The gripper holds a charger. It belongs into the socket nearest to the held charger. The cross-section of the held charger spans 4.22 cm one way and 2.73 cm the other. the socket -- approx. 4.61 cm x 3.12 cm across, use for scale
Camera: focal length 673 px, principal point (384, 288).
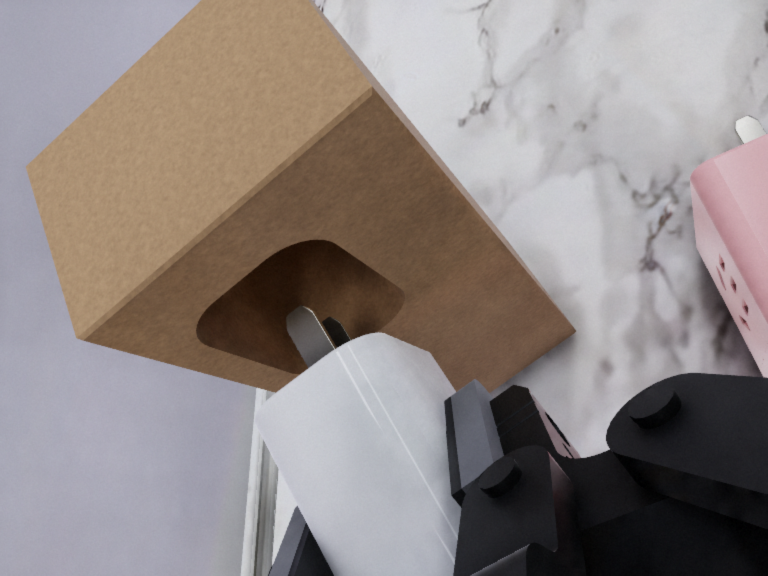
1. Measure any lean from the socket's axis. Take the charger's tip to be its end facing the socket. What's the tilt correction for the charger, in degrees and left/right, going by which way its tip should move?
3° right
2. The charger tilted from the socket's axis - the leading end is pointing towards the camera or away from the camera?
towards
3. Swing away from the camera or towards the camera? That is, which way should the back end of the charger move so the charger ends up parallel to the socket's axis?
towards
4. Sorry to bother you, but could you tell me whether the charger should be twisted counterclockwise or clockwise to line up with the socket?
Counterclockwise
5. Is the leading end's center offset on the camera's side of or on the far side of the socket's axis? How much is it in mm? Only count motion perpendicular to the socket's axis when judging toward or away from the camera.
2.1 mm to the camera's side
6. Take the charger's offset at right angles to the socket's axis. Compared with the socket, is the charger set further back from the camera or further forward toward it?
Further forward
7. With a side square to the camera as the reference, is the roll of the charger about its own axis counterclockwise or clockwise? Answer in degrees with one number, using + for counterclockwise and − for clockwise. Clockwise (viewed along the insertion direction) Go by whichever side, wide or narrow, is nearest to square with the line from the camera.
17
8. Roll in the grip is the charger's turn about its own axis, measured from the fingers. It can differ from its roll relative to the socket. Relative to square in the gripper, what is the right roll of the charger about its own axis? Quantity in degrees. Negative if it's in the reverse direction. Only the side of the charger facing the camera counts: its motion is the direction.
0
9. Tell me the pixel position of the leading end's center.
(309, 316)
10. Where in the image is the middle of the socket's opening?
(311, 315)
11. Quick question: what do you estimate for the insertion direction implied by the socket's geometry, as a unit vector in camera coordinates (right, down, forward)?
[-0.45, -0.75, 0.49]
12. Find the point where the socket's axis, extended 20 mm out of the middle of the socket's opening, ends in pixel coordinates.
(354, 398)
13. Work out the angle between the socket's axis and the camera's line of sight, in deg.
60
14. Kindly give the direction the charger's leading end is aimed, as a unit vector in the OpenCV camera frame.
[-0.51, -0.78, 0.37]
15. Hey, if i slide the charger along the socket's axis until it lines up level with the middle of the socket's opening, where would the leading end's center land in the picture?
(307, 311)
